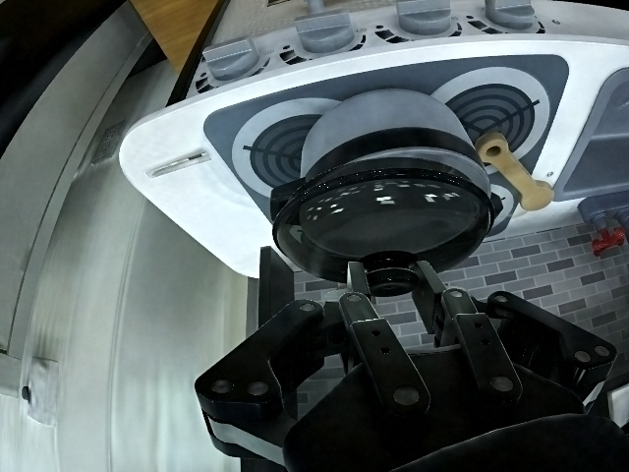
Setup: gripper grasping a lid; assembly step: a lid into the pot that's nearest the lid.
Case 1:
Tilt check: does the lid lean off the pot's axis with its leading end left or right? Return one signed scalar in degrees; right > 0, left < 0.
3
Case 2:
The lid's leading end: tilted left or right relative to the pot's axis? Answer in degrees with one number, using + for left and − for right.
-3
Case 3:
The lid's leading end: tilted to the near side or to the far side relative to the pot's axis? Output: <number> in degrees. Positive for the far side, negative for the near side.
-1
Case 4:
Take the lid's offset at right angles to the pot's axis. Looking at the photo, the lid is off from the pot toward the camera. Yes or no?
Yes
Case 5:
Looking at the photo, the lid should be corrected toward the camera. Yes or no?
No
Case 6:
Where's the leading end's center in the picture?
(383, 221)
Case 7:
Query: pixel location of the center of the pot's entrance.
(398, 217)
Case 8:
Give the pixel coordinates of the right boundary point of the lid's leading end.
(479, 208)
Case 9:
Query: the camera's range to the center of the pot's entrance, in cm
20.8 cm
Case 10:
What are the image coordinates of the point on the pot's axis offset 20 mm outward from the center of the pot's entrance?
(403, 245)
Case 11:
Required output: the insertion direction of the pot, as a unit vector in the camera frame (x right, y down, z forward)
[-0.04, -0.88, 0.48]
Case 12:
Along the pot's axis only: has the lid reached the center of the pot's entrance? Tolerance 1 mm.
No
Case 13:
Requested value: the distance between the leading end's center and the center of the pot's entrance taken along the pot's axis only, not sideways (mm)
14.2
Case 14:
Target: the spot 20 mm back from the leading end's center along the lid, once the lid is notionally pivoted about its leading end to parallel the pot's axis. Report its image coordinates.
(388, 254)
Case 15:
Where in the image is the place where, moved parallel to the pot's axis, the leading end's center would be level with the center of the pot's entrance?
(379, 200)
